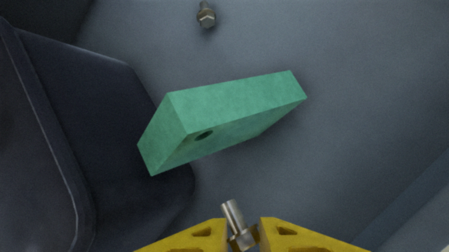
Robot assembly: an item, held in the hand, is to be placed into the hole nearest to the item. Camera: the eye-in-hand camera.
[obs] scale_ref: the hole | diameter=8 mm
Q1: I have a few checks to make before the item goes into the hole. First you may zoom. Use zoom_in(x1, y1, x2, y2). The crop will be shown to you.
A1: zoom_in(110, 72, 290, 252)
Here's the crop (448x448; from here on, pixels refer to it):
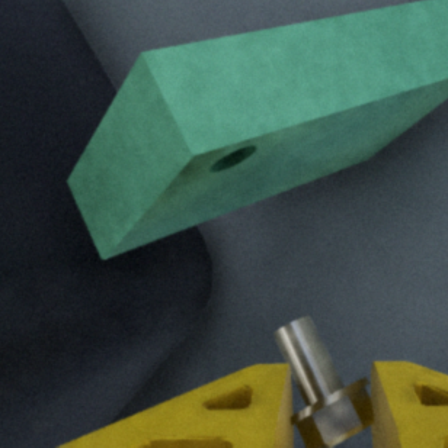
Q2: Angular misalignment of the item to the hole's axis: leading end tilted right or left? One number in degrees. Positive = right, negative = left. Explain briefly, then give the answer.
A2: Leading end at (291, 325)
10 mm back along its center line: (323, 391)
If it were straight, that would be at (324, 390)
The difference has a component of 1.0 px left
At about 7.16 px/mm, that's 1.0 / 7.16 = 0.1 mm
Its rear end leans asin(0.1 / 10) = 1° that way, so its leading end points right
Answer: +1
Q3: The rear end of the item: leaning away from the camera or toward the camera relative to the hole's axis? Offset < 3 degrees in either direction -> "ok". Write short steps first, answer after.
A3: If it were straight, the item would be seen about 90° from end-on
It's seen about 83° from end-on
Its rear end leans 90 - 83 = 7° toward the camera, so its leading end points away from the camera
Answer: Toward
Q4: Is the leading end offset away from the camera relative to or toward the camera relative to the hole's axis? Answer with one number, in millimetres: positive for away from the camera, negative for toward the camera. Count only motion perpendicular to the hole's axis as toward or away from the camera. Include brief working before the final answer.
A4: Leading end at (291, 325), hole at (233, 159)
Gap along the axis ≈ 25.3 mm
Pushed straight in, it lands at (215, 173)
Its miss has a component of 4.6 px away from the camera
Scale that way ≈ 1.54 px/mm
Offset = 4.6 / 1.54 = 3.0 mm
Answer: +3.0
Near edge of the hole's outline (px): (230, 153)
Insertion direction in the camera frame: [-0.46, -0.86, 0.23]
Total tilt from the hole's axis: 8 degrees
